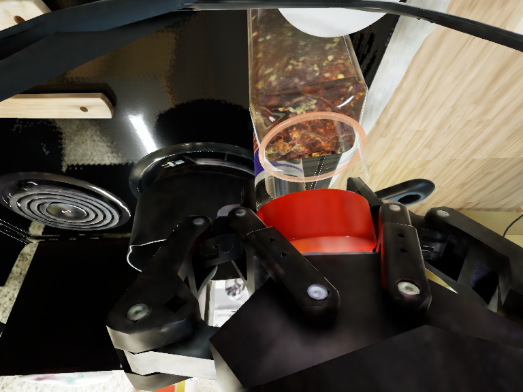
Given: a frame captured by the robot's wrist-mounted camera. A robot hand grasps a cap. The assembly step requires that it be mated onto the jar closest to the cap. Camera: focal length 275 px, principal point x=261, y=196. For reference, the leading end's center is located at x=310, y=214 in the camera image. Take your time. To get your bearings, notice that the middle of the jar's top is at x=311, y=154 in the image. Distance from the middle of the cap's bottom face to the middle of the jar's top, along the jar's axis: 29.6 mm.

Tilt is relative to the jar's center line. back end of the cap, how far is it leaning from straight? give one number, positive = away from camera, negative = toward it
+3.5°

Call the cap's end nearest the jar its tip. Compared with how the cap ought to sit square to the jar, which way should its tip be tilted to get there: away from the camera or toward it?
Away from the camera

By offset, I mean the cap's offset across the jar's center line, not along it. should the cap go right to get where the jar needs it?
yes

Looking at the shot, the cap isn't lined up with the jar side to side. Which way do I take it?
Right

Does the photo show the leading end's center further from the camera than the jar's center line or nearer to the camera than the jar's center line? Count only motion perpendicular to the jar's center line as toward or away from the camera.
further

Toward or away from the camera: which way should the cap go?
Toward the camera

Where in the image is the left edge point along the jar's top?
x=259, y=163

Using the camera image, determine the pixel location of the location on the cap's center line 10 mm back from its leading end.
x=313, y=233

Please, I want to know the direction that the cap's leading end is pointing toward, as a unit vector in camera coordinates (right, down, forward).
[-0.04, -0.89, 0.44]

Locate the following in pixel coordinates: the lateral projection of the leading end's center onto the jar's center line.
x=319, y=203

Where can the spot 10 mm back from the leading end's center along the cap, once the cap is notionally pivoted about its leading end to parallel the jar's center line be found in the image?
x=313, y=232

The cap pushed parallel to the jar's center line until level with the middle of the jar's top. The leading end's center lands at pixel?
x=304, y=166

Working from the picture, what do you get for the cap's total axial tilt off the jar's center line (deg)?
3.5
